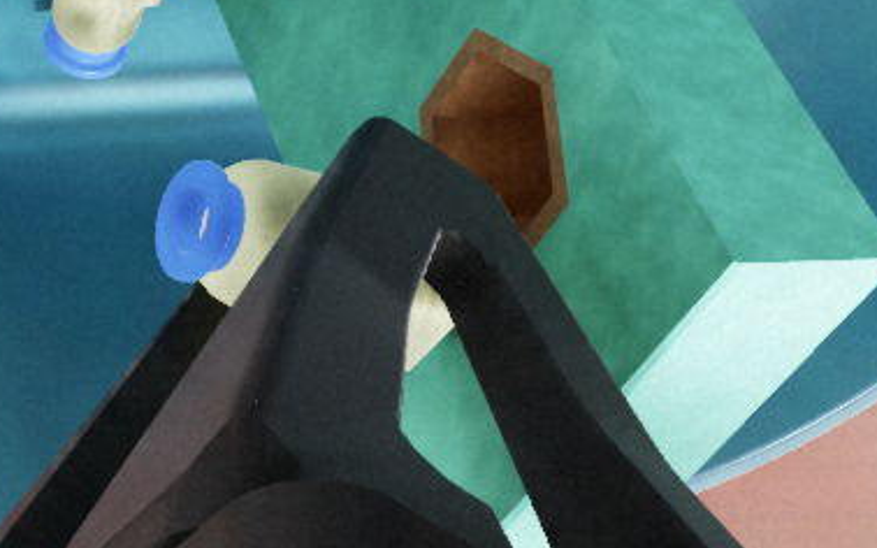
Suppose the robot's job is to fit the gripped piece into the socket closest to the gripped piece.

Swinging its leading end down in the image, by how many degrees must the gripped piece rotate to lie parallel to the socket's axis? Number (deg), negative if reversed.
-11
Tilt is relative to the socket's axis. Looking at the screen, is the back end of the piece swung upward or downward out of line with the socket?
upward
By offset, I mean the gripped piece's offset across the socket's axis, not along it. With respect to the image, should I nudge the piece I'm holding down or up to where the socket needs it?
up
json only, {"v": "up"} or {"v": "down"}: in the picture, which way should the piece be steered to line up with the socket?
{"v": "up"}
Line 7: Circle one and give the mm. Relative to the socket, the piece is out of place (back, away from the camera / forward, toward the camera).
Forward, toward the camera, 1 mm
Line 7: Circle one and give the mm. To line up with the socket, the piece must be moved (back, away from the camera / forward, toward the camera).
Back, away from the camera, 1 mm
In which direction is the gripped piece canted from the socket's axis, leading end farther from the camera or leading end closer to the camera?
farther
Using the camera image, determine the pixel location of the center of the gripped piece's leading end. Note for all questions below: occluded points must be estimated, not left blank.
(416, 270)
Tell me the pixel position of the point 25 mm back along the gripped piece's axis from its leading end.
(194, 220)
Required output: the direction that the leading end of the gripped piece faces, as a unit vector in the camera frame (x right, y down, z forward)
[0.81, 0.28, 0.51]
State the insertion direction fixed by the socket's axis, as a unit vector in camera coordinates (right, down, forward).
[0.86, 0.08, 0.51]
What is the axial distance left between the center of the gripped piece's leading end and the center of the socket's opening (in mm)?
10 mm
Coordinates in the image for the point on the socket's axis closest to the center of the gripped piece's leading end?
(408, 153)
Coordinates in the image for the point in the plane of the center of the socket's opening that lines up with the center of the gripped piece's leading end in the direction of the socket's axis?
(498, 267)
